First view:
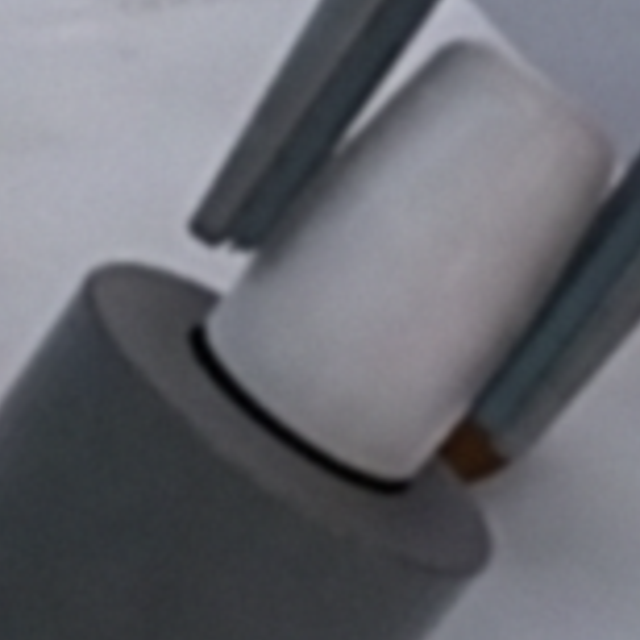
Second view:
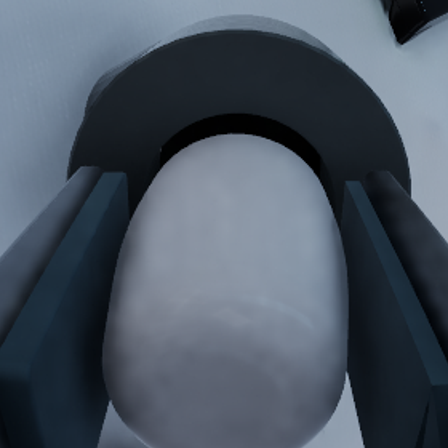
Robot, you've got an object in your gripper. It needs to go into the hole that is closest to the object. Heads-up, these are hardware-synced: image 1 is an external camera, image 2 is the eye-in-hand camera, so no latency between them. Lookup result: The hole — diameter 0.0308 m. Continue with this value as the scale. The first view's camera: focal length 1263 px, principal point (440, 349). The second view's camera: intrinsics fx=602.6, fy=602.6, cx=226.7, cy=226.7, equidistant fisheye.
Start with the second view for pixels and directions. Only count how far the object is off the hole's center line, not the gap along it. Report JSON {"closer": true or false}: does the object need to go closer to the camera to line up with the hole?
{"closer": true}

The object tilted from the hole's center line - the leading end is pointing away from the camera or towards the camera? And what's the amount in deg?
2° away

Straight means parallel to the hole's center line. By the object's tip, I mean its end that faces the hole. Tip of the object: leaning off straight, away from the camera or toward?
Away
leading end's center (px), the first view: (311, 395)
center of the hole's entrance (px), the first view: (302, 407)
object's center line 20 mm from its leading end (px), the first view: (415, 260)
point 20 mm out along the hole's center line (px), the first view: (406, 268)
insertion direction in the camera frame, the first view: [-0.60, 0.78, 0.17]
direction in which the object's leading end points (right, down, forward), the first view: [-0.61, 0.77, 0.20]
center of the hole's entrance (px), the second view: (237, 209)
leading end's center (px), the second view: (236, 225)
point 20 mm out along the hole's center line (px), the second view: (234, 268)
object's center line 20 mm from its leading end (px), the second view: (231, 283)
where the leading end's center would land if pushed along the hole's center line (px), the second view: (236, 221)
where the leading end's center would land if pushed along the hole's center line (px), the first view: (305, 403)
